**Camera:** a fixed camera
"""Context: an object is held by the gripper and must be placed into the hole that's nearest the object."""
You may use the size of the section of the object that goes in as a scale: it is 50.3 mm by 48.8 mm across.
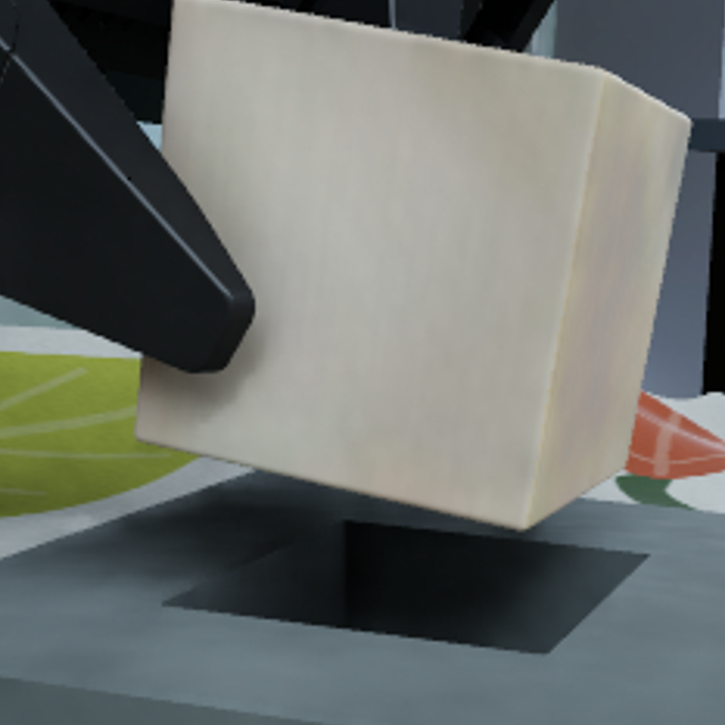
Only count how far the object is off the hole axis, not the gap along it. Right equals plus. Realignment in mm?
3.2 mm
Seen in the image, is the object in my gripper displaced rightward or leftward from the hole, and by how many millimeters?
Leftward, 3.2 mm
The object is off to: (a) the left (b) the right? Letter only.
a
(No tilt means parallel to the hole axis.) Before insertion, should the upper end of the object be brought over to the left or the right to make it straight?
left
